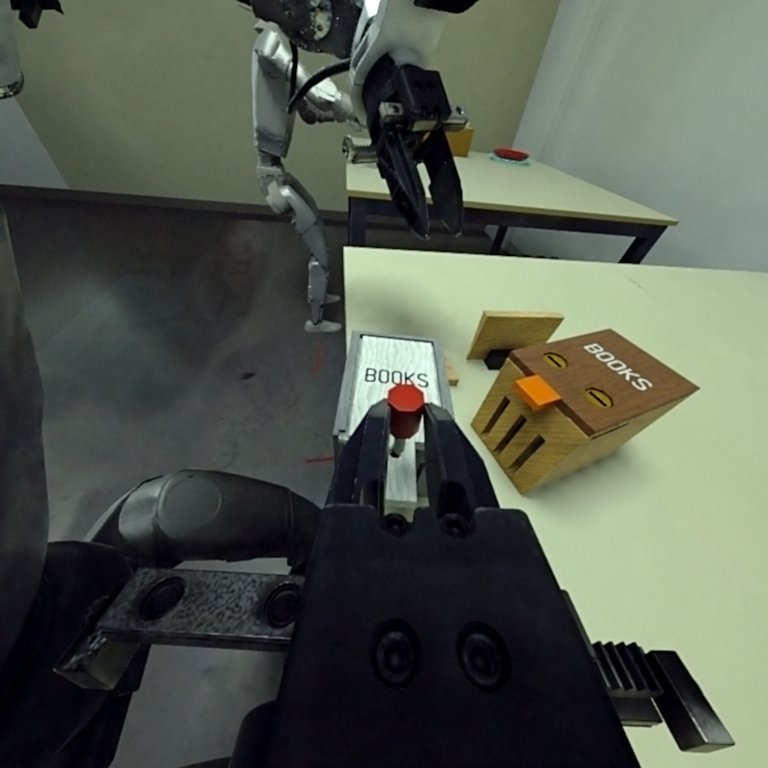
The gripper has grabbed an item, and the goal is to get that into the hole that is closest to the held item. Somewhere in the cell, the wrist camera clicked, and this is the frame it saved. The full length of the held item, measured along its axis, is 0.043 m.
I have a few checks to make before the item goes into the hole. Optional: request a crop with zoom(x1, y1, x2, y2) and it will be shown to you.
zoom(340, 390, 440, 490)
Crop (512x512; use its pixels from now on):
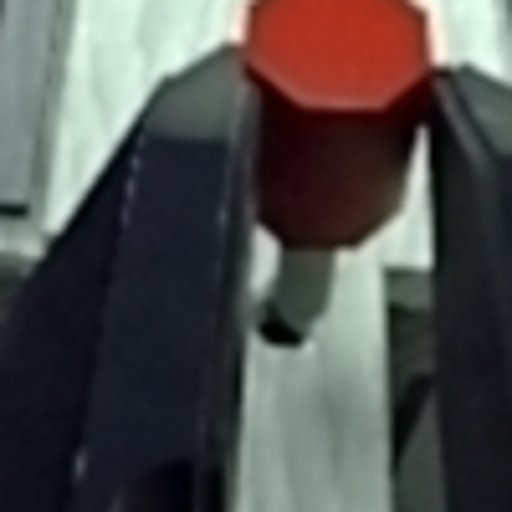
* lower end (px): (298, 316)
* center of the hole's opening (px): (285, 315)
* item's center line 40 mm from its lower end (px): (335, 57)
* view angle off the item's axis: 31°
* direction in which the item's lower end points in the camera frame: [-0.04, 0.70, 0.72]
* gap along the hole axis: 12.1 mm
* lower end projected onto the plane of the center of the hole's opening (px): (283, 373)
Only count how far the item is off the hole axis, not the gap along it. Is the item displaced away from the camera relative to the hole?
No
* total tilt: 4°
